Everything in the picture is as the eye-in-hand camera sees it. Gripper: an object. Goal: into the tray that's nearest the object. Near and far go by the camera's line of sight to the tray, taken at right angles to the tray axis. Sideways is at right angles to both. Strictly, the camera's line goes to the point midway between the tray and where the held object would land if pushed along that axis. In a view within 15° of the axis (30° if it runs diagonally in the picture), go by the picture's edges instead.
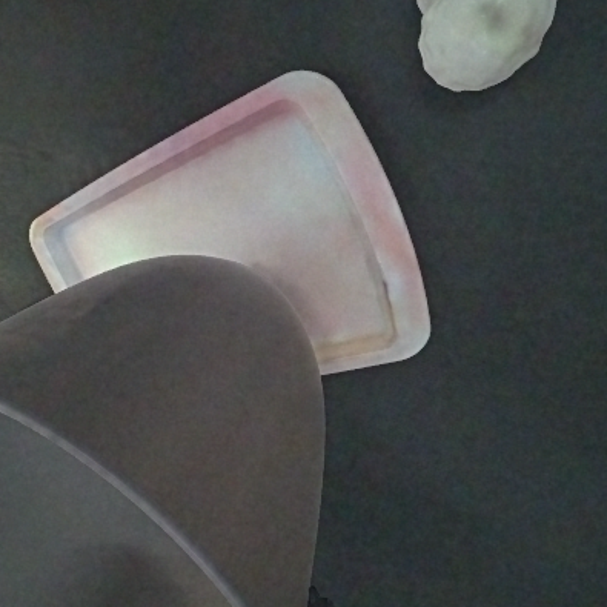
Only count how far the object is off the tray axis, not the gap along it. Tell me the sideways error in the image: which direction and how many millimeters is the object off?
Right, 28.3 mm
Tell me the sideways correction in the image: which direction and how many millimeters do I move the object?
Left, 28.3 mm
